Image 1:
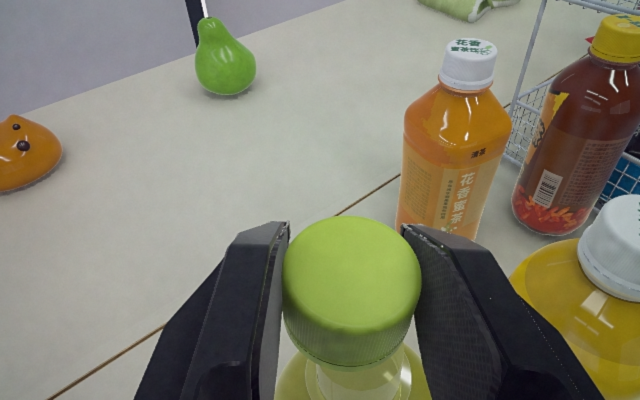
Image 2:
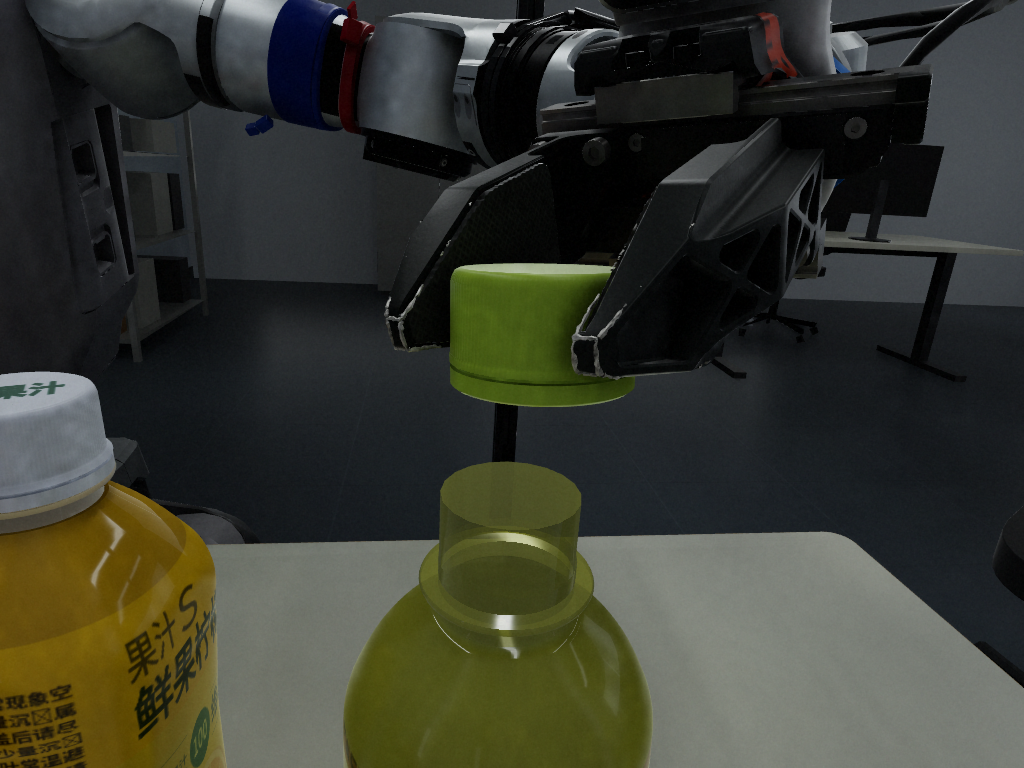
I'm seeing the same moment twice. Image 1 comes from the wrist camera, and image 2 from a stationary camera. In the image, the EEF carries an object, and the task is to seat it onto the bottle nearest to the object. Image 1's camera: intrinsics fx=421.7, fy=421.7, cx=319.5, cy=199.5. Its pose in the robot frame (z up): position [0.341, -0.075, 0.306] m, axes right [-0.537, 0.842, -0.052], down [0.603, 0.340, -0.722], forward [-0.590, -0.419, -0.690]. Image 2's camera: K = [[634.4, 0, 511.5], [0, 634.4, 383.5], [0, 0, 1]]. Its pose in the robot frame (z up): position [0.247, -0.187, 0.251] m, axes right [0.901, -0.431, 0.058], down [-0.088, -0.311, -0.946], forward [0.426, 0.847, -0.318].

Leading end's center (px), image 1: (345, 309)
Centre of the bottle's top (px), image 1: (359, 345)
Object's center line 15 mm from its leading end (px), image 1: (350, 274)
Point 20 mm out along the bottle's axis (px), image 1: (360, 304)
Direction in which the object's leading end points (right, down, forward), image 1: [-0.03, 0.69, 0.72]
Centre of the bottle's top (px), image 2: (511, 492)
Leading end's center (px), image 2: (541, 383)
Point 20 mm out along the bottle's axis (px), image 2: (518, 381)
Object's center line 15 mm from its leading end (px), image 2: (544, 289)
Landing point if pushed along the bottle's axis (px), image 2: (533, 494)
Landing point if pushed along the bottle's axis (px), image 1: (346, 350)
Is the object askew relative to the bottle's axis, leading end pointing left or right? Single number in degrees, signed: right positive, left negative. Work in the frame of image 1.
-4.9
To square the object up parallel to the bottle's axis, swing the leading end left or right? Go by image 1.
Right
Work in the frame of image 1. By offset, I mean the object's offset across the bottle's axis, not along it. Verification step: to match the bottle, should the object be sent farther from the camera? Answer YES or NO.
YES
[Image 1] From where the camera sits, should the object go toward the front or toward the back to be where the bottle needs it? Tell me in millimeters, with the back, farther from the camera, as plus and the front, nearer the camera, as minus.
+2 mm
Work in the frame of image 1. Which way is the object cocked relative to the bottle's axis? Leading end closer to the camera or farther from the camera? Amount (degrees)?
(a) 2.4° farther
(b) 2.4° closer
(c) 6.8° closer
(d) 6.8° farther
a
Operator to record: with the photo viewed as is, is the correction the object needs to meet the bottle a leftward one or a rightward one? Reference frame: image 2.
Leftward
